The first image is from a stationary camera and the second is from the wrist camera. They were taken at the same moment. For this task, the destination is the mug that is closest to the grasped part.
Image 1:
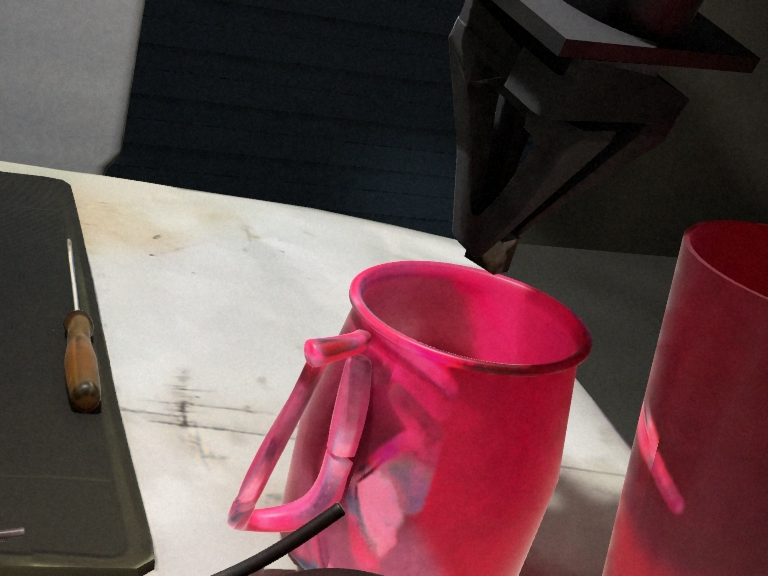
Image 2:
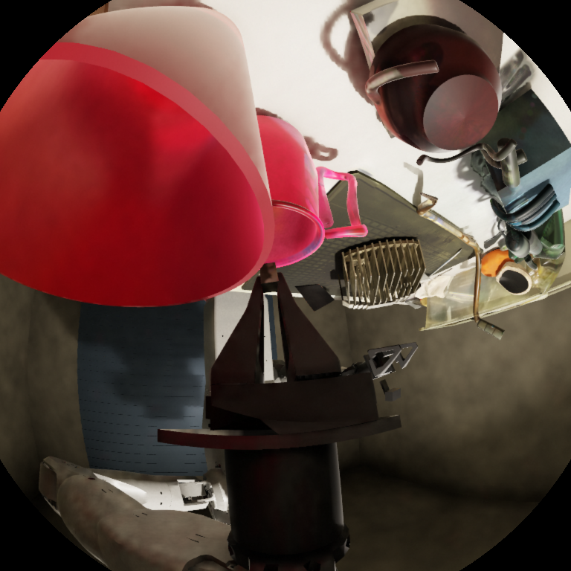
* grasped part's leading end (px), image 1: [486, 263]
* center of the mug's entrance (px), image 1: [471, 311]
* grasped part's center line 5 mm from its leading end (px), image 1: [491, 250]
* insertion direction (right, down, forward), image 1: [-0.21, 0.91, 0.35]
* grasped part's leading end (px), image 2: [267, 268]
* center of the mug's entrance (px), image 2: [259, 243]
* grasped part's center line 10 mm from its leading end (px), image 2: [268, 282]
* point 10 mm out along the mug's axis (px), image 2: [260, 256]
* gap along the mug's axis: 22.4 mm
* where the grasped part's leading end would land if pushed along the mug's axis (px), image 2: [265, 239]
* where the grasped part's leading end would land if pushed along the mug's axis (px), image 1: [472, 318]
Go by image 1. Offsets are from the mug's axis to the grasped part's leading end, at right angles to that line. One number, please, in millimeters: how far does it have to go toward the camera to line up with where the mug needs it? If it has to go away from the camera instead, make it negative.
-7.1 mm
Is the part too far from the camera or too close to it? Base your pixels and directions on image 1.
Too close to the camera, by 7.1 mm.
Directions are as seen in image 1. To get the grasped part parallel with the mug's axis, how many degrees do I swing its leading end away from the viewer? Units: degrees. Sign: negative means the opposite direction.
-3.0
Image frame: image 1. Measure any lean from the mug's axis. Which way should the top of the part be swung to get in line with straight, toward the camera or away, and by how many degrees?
Away from the camera, 3.0°
